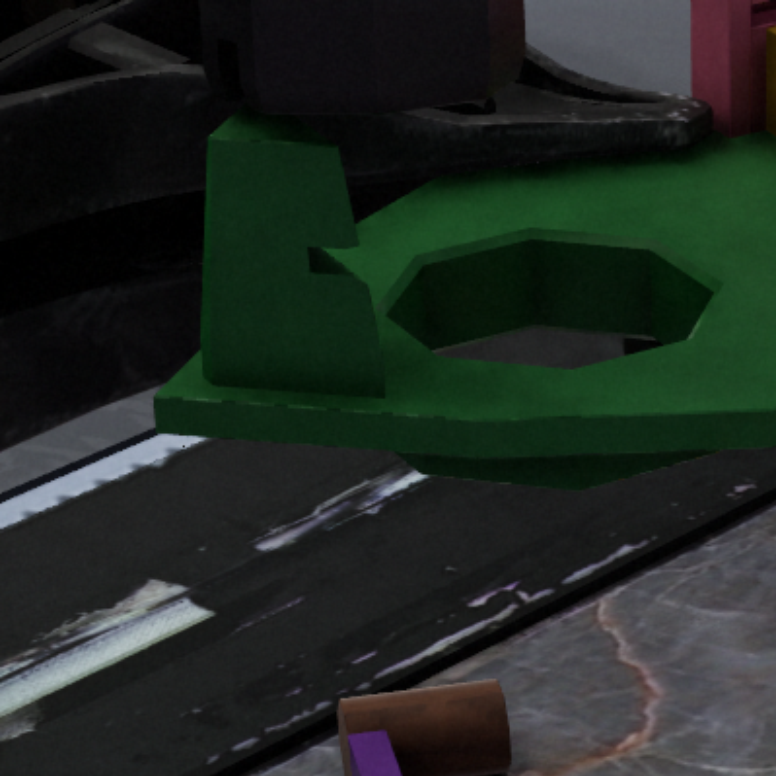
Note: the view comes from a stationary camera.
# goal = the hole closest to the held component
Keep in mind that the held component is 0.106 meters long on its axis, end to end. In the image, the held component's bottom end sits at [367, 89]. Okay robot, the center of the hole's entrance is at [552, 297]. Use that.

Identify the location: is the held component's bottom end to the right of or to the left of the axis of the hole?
left

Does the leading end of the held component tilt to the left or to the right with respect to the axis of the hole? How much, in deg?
0 deg

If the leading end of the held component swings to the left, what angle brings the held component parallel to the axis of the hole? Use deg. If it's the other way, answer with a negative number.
0

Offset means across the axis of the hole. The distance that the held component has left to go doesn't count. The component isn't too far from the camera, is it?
No, it isn't.

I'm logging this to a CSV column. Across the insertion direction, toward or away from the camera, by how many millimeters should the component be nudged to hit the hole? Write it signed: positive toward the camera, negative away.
-13

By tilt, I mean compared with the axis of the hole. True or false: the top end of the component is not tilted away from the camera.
False
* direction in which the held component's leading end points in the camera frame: [0.04, 0.97, 0.25]

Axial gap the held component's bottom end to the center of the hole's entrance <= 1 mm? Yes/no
no
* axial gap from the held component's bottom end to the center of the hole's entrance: 39 mm
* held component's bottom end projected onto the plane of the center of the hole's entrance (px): [381, 343]
